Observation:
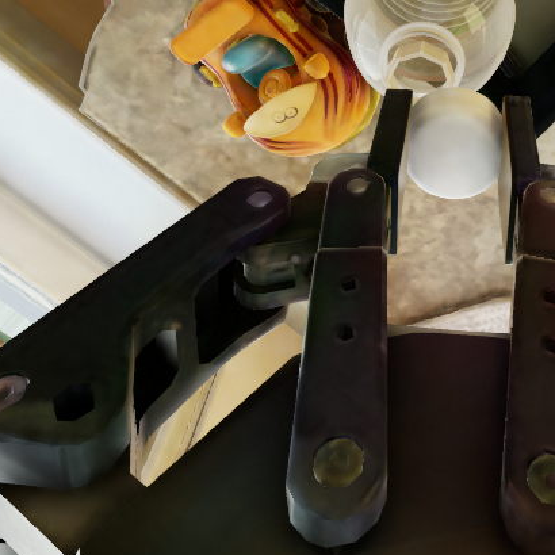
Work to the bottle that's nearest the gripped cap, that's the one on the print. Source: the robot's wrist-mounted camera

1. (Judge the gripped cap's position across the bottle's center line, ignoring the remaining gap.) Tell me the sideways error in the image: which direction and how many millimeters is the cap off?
Right, 11.6 mm
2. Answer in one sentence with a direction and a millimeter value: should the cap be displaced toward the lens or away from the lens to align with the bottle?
It should be displaced 4.0 mm away from the lens.
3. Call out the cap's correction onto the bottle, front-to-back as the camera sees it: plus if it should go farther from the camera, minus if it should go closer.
+4.0 mm
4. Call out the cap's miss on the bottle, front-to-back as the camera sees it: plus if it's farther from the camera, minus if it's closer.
-4.0 mm
